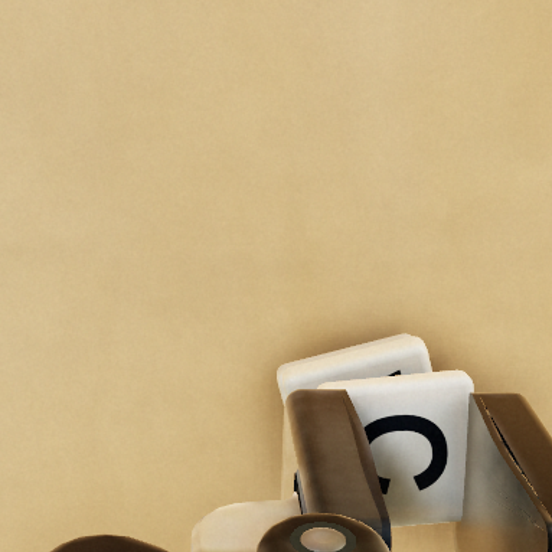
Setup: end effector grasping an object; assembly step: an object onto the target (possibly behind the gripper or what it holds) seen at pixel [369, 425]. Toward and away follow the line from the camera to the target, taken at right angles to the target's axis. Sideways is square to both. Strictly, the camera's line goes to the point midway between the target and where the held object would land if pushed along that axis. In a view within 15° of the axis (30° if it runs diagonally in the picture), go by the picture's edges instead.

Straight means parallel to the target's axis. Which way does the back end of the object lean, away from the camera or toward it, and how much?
Toward the camera, 9 degrees.
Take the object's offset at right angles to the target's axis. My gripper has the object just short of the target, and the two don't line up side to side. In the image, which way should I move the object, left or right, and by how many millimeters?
Left, 2.2 mm
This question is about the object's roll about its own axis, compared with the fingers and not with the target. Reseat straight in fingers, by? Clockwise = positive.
+6°
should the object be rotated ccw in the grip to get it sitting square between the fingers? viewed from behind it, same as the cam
no
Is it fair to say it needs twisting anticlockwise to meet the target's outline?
Yes
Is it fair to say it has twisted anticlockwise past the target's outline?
No
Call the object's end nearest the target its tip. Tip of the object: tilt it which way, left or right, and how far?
3° to the right
